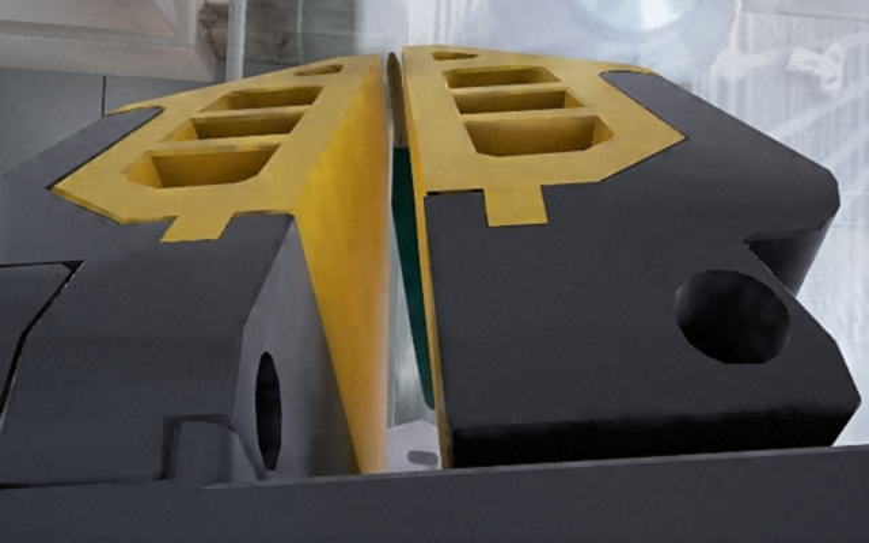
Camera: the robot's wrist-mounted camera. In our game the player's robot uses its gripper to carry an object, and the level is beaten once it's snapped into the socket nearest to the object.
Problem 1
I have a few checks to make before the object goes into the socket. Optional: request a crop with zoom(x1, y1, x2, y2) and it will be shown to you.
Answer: zoom(320, 280, 580, 540)
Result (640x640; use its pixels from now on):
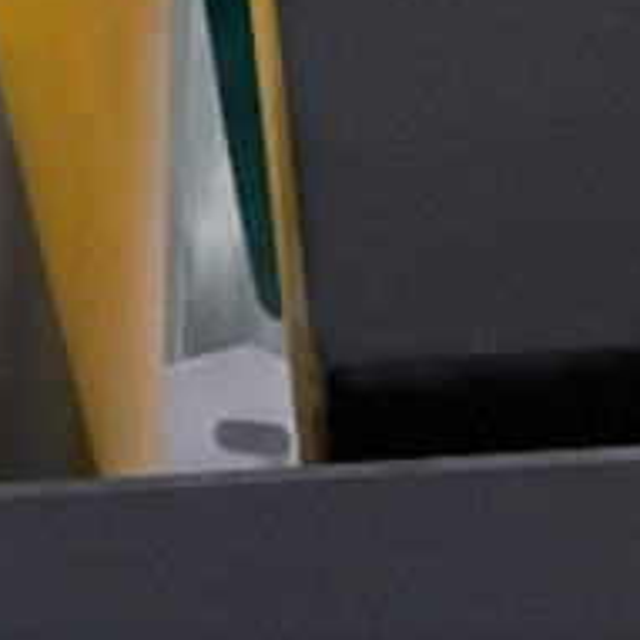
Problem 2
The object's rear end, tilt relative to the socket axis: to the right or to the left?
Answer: Left
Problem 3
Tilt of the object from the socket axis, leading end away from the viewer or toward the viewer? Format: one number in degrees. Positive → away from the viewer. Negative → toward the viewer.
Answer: 21
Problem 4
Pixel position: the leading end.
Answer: x=277, y=312
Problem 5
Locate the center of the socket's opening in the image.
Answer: x=253, y=438
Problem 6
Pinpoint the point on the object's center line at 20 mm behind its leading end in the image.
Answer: x=260, y=176
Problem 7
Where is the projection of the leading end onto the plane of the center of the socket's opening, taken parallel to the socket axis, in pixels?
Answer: x=251, y=437
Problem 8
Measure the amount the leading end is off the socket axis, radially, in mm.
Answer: 0.2
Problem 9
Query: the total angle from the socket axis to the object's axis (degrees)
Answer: 24
